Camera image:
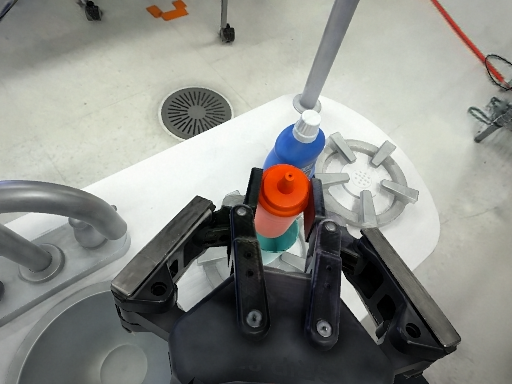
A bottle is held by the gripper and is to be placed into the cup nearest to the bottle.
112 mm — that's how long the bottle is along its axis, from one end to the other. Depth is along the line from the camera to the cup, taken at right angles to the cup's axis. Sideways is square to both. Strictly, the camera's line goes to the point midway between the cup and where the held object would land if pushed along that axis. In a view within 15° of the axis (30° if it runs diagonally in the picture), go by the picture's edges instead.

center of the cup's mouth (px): (272, 226)
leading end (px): (270, 218)
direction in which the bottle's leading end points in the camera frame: [-0.05, 0.30, 0.95]
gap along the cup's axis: 0.0073 m
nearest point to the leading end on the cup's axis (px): (274, 223)
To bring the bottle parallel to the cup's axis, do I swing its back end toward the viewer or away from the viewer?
away
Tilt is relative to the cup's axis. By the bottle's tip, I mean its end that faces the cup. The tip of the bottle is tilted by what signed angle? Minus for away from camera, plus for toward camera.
-12°
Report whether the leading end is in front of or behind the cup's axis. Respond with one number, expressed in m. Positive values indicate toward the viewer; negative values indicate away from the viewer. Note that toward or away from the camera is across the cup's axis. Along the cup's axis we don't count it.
-0.0027
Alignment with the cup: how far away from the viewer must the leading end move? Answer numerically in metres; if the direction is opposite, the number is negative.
-0.0027
